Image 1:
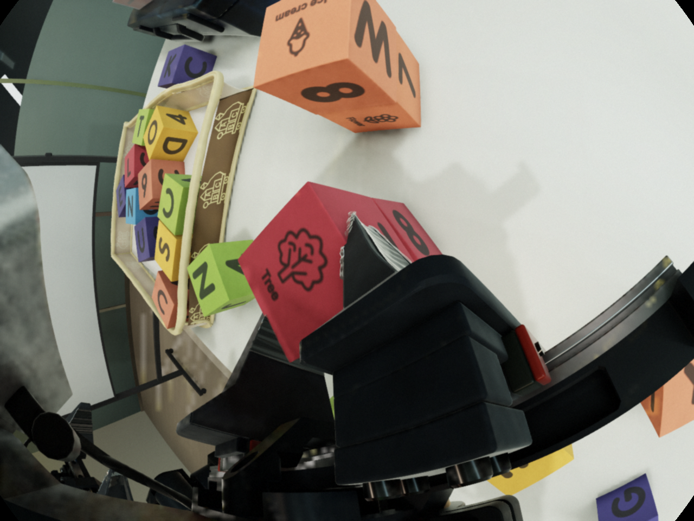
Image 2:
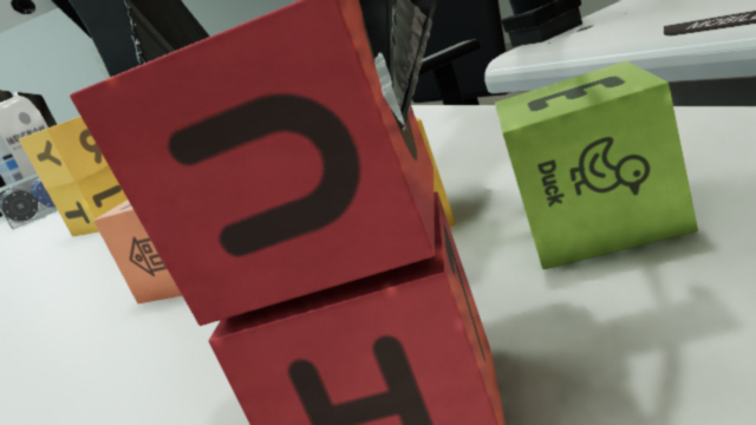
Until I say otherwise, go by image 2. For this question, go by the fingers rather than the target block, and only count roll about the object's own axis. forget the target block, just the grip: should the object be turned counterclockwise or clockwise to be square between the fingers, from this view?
counterclockwise
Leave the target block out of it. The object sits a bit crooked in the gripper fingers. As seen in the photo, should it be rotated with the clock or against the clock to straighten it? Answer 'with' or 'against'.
against
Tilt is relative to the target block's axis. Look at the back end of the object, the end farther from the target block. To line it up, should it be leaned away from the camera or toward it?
Away
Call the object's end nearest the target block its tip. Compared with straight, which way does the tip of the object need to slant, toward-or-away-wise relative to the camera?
Toward the camera
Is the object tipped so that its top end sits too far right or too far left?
left
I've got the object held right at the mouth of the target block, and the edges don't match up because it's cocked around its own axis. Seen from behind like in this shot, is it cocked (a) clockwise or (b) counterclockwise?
a
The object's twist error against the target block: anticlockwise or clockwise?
The twist error is clockwise.
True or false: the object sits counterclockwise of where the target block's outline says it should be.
False.
